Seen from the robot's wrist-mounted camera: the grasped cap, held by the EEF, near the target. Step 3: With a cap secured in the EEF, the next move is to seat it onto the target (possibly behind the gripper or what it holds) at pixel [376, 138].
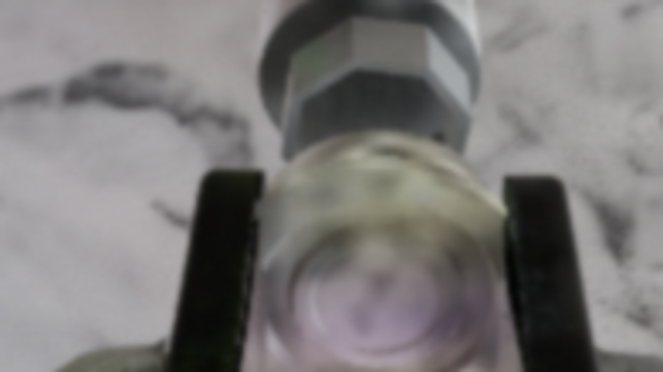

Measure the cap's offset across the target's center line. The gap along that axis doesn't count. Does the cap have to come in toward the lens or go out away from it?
in
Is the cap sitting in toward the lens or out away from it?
out
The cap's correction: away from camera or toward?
Toward the camera.
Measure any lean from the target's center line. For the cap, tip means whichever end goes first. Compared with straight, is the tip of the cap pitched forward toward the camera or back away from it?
The tip is pitched back away from the camera.
